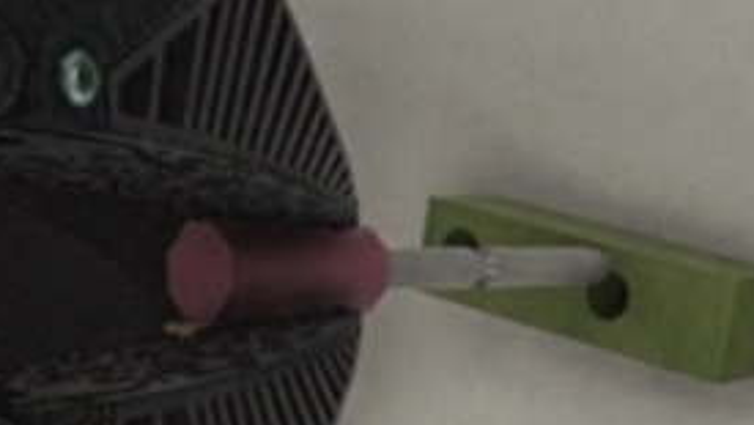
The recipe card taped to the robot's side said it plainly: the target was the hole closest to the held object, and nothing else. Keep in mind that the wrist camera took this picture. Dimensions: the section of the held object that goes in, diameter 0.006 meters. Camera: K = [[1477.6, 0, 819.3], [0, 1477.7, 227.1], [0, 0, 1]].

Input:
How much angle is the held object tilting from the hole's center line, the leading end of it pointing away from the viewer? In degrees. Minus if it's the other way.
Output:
-3

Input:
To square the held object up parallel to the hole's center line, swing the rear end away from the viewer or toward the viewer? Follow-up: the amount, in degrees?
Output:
3 degrees toward

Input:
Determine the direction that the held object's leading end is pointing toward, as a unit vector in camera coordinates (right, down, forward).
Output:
[0.49, 0.01, 0.87]

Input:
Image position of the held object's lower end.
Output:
(605, 266)

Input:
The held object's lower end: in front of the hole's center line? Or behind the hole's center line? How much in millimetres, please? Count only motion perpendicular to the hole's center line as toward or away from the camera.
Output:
0.5 mm in front

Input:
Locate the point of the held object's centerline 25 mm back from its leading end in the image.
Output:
(506, 267)

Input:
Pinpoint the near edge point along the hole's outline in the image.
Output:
(629, 293)

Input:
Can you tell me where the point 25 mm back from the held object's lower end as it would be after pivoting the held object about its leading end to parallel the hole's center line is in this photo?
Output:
(513, 272)

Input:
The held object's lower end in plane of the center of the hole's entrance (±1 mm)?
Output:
Yes

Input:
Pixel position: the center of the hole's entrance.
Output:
(607, 295)

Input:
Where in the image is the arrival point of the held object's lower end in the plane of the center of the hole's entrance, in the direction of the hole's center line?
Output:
(607, 265)

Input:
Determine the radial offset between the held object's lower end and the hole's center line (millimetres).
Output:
5.0
